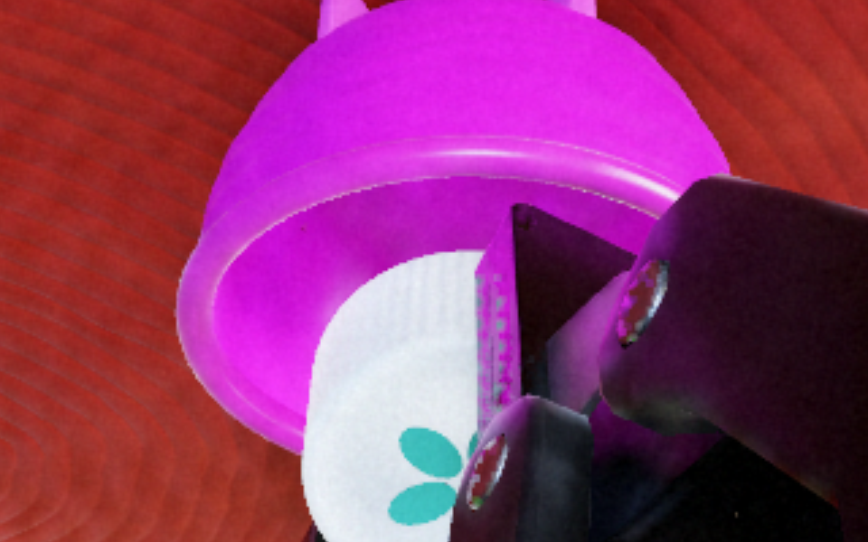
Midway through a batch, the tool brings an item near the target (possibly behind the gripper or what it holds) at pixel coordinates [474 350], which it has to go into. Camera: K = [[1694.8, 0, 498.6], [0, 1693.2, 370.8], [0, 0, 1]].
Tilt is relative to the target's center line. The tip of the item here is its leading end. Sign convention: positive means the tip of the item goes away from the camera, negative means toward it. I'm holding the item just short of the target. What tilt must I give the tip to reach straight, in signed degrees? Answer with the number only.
-24
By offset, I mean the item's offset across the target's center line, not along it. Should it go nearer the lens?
No
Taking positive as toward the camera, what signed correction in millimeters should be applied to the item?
-6.3 mm
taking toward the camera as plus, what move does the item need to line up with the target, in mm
-6.3 mm
